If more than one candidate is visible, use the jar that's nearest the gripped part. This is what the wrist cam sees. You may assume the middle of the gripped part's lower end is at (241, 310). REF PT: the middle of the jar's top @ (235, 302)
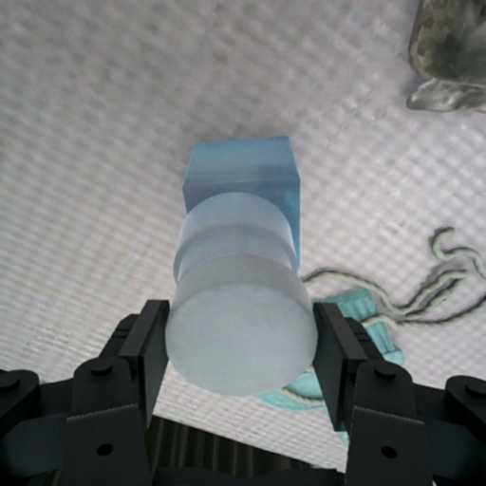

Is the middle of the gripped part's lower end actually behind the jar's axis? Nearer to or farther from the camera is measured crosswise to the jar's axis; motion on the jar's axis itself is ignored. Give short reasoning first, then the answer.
Leading end at (241, 310), jar at (235, 302)
Gap along the axis ≈ 3.3 mm
Pushed straight on, it lands at (241, 304)
Its miss has a component of 1.7 px away from the viewer
Scale that way ≈ 1.94 px/mm
Offset = 1.7 / 1.94 = 0.9 mm
Final answer: yes

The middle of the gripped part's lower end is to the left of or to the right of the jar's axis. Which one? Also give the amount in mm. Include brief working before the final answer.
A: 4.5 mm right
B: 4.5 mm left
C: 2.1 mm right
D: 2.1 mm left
Leading end at (241, 310), jar at (235, 302)
Gap along the axis ≈ 3.3 mm
Pushed straight on, it lands at (241, 304)
Its miss has a component of 5.7 px to the right
Scale that way ≈ 2.68 px/mm
Offset = 5.7 / 2.68 = 2.1 mm
Final answer: C

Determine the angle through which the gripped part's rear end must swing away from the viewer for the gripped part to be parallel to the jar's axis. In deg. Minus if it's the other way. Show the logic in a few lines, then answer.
If it were straight, the gripped part would be seen about 45° from end-on
It's seen about 40° from end-on
Its rear end leans 45 - 40 = 5° toward the viewer, so its leading end points away from the viewer
Final answer: 5

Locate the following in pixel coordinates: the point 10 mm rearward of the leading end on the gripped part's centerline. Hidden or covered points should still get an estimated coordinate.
(241, 329)

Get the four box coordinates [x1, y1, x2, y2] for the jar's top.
[175, 254, 295, 342]

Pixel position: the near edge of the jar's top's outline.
(235, 253)

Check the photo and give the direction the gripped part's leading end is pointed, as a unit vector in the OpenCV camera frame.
[0.00, -0.50, 0.86]

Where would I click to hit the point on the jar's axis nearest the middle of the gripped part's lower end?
(235, 308)
